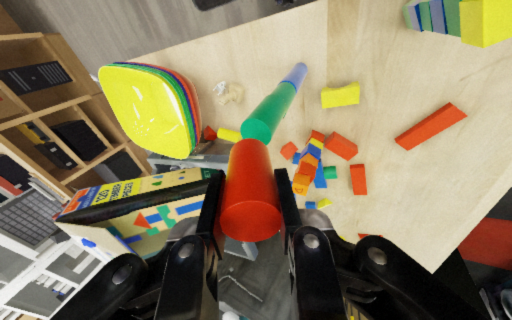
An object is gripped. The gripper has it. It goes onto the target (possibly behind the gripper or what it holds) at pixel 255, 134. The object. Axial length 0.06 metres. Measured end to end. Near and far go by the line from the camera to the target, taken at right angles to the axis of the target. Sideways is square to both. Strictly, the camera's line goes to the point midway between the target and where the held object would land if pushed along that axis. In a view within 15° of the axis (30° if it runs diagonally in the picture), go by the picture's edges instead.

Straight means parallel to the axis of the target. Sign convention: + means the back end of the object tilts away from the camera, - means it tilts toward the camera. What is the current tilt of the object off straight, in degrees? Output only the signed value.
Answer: -18

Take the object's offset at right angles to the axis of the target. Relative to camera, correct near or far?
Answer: Far

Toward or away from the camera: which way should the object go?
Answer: Away from the camera

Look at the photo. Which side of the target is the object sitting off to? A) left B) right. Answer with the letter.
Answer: B

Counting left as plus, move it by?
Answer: 6 mm

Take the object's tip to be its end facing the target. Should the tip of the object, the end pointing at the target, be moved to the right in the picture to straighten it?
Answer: Yes

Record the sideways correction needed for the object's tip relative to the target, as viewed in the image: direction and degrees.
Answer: Right, 16°

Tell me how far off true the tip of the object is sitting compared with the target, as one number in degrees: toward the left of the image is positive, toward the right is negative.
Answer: 16°
